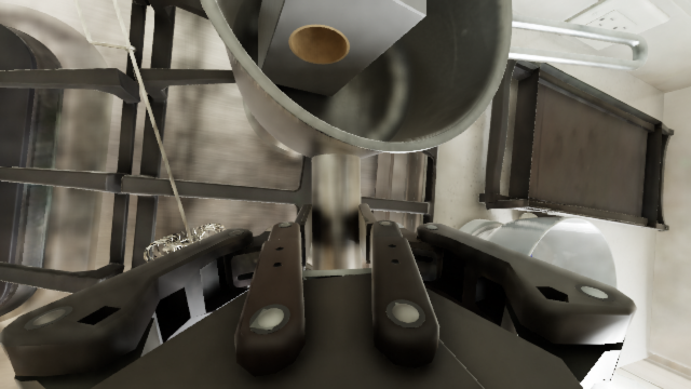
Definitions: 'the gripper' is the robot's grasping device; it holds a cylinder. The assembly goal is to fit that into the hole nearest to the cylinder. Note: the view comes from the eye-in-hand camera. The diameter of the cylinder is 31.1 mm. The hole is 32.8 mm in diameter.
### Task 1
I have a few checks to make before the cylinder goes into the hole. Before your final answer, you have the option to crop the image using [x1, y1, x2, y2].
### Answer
[150, 0, 530, 380]
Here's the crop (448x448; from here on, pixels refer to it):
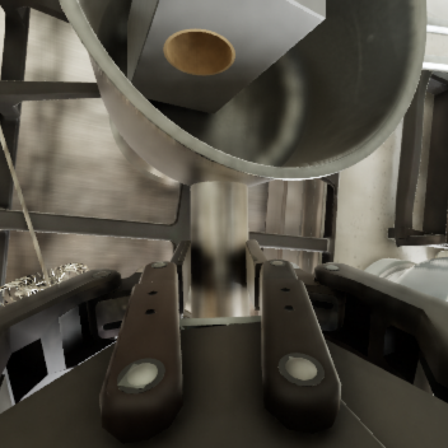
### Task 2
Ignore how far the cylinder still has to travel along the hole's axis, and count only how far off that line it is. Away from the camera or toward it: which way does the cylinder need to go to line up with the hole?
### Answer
toward
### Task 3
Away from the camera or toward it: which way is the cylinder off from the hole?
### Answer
away
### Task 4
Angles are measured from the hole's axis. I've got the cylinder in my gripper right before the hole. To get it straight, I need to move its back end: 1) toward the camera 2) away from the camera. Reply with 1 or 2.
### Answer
2
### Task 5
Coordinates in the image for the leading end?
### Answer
(219, 187)
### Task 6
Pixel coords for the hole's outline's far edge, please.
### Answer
(201, 73)
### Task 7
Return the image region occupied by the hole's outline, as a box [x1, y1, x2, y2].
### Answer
[166, 31, 232, 74]
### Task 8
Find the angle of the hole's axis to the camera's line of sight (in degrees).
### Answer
57.4
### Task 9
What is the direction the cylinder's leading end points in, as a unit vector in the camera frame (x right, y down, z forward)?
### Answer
[-0.01, -1.00, 0.04]
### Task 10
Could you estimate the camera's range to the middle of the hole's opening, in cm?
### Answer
16.1 cm
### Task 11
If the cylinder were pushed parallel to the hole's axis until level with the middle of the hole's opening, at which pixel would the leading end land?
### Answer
(219, 67)
